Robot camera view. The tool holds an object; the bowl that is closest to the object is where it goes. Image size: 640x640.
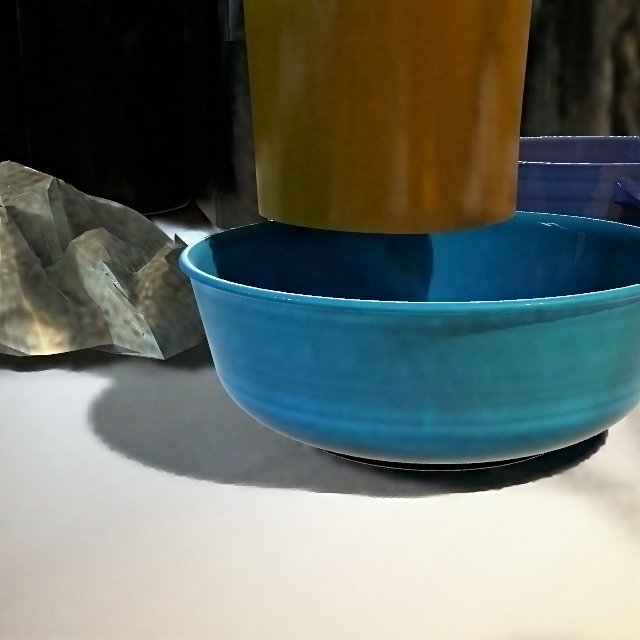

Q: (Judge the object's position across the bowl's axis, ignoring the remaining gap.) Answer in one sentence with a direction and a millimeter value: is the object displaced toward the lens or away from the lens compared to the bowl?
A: It is displaced 21.9 mm away from the lens.

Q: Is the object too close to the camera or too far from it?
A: Too far

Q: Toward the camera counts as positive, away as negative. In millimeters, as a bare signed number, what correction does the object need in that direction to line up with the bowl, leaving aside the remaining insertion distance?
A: 21.9

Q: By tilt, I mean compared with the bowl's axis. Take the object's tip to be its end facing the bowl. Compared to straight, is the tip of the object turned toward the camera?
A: Yes

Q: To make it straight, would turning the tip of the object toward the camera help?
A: No

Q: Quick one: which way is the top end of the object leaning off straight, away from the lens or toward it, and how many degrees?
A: Away from the lens, 2°

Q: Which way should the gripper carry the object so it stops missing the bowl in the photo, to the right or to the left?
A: It should carry it to the right.

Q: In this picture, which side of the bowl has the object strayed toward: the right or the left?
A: It has strayed toward the left.
